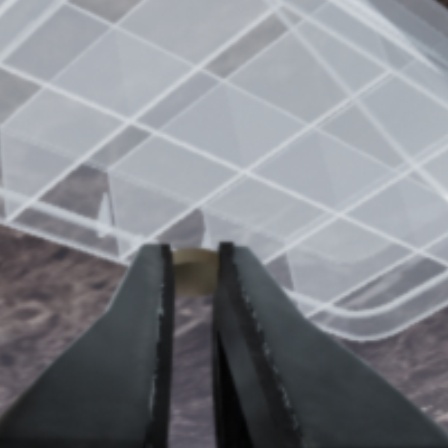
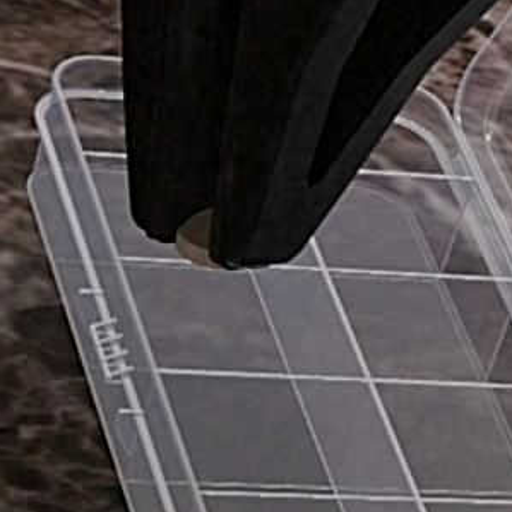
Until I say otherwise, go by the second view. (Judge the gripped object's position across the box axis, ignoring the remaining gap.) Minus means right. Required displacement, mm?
-6 mm

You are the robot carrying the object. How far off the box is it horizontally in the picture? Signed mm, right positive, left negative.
-6 mm

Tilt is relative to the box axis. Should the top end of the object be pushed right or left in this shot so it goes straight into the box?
Right.

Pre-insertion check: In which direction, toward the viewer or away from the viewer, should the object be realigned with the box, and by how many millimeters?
Toward the viewer, 6 mm

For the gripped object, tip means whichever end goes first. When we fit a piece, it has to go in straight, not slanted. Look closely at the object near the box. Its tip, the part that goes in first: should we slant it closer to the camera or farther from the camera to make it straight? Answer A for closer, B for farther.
B
